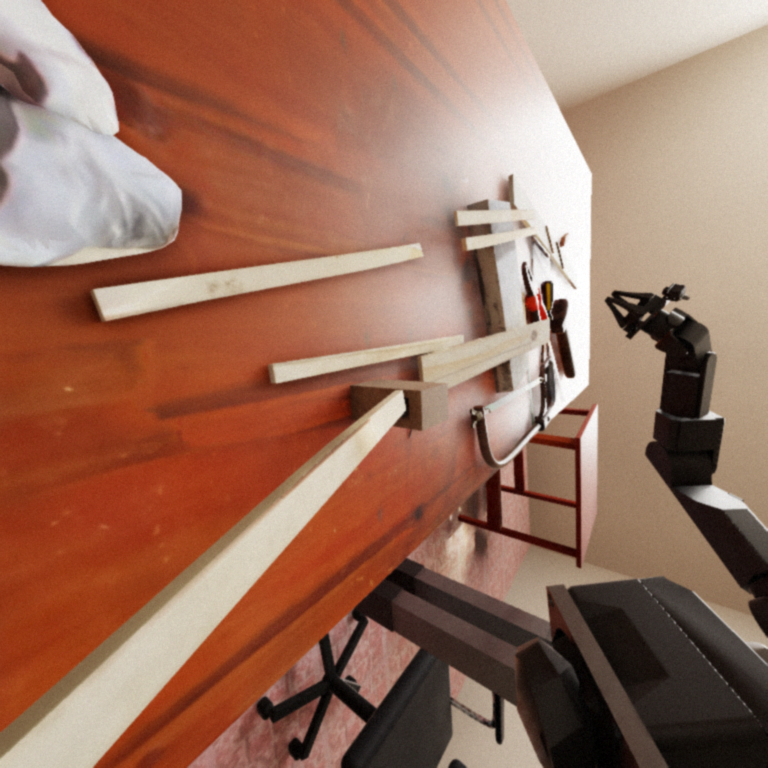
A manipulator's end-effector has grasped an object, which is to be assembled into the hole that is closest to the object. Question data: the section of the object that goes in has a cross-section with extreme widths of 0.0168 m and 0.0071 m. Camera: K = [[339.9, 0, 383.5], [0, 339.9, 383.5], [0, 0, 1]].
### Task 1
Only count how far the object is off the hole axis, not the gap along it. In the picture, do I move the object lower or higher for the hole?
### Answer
Move it lower in the picture.
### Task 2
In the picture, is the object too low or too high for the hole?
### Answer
It's too high in the picture.
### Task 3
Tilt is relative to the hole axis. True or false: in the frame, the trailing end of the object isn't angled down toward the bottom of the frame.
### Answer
False
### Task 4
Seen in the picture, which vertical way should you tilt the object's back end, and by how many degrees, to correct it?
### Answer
Up, 13°
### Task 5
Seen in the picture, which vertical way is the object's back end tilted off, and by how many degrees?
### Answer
Down, 13°
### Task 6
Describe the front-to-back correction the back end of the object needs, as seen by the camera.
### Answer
Leaning away from the camera
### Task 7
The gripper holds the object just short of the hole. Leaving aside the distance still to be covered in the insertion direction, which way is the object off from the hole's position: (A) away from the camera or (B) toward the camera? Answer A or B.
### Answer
B
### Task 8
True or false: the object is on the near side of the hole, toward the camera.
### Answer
True
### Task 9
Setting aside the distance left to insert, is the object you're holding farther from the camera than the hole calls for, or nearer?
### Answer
Nearer
